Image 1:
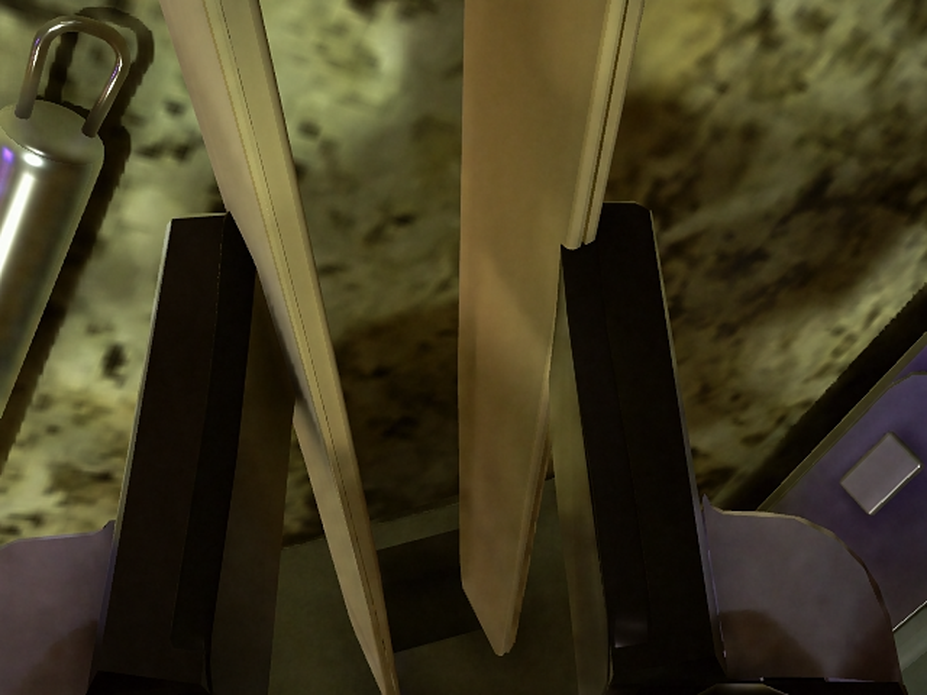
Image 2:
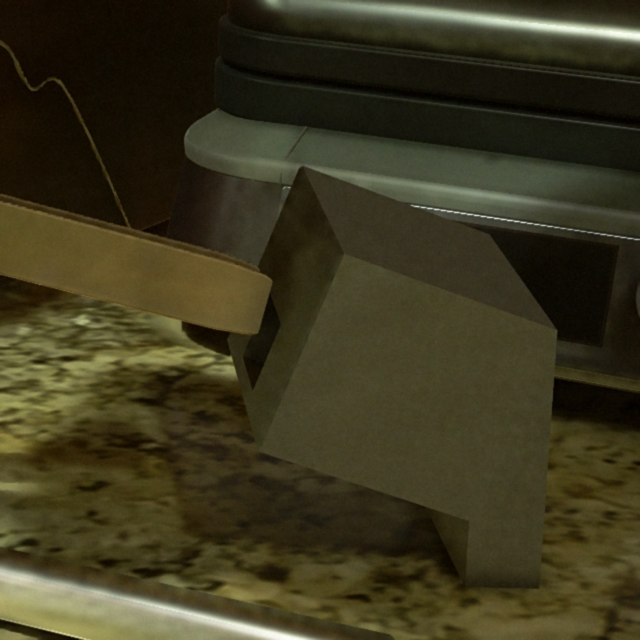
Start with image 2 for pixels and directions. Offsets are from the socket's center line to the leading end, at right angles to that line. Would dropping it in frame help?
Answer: Yes
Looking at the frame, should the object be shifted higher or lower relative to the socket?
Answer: Lower
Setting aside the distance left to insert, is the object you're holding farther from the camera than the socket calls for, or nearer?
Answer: Nearer
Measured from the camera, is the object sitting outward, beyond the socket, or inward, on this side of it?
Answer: Inward
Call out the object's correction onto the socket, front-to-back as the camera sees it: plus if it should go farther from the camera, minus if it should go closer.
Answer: +5 mm
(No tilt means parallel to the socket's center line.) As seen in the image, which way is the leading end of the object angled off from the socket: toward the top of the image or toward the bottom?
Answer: top
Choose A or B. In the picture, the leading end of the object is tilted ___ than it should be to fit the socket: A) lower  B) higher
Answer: B
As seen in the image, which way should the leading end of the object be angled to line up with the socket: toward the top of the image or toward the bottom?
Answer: bottom
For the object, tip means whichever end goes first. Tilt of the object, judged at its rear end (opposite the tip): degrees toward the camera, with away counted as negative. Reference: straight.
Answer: -2°
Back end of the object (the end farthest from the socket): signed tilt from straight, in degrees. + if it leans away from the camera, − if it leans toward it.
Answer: 2°
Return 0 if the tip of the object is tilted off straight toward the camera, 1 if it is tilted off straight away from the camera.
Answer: 0
